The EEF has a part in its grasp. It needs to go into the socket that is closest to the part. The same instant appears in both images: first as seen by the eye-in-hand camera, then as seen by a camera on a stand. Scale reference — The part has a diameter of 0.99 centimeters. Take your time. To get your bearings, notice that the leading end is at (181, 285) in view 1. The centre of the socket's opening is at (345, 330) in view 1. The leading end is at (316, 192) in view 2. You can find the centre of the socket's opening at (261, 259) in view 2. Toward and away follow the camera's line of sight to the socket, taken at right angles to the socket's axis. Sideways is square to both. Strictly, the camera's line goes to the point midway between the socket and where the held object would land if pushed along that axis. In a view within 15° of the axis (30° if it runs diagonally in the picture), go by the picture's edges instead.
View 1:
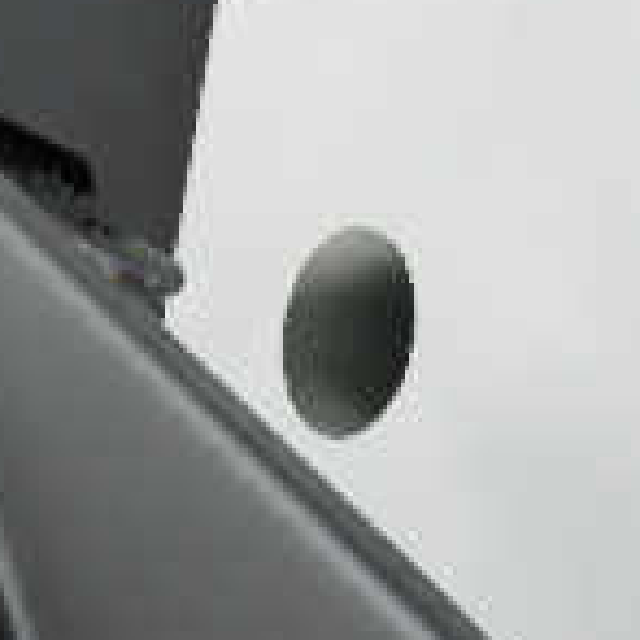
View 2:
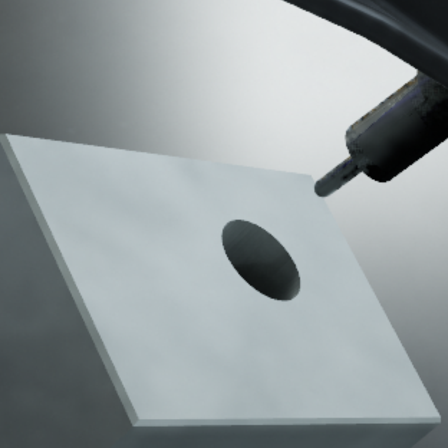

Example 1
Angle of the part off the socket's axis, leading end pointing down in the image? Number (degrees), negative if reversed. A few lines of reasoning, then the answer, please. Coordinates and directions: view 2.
Leading end at (316, 192)
20 mm back along its center line: (434, 105)
If it were straight, that would be at (427, 87)
The difference has a component of 17.5 px down in the image
At about 8.73 px/mm, that's 17.5 / 8.73 = 2.0 mm
Its back end leans asin(2.0 / 20) = 6° that way, so its leading end points up in the image
So: -6
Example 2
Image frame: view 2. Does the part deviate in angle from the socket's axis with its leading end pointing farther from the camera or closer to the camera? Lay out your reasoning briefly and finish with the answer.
If it were straight, the part would be seen about 62° from end-on
It's seen about 57° from end-on
Its back end leans 62 - 57 = 5° closer to the camera, so its leading end points farther from the camera
So: farther
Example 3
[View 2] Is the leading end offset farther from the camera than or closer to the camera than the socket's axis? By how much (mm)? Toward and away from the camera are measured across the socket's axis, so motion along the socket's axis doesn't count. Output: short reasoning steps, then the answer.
View 2: leading end at (316, 192), socket at (261, 259)
View 1: leading end at (181, 285), socket at (345, 330)
Let g be the gap along the axis, d the offset away from view 2's camera, and s the offset downward in view 2
s ≈ -1.3 mm
In view 2 it looks 10.4 mm out along the axis: 0.86 g + 0.51 d = 10.4
In view 1 it looks 0.4 mm across the axis (down is positive): 0.61 d - 0.79 s = 0.4
Solving: g = 12.7 mm, d = -1.0 mm
So: 1.0 mm closer
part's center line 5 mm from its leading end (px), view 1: (111, 250)
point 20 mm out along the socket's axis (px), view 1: (60, 238)
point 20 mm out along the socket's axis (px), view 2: (366, 160)
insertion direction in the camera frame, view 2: [-0.65, 0.58, 0.50]
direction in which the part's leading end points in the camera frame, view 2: [-0.68, 0.47, 0.56]
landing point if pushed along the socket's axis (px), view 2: (251, 255)
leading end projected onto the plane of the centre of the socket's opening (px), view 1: (359, 342)
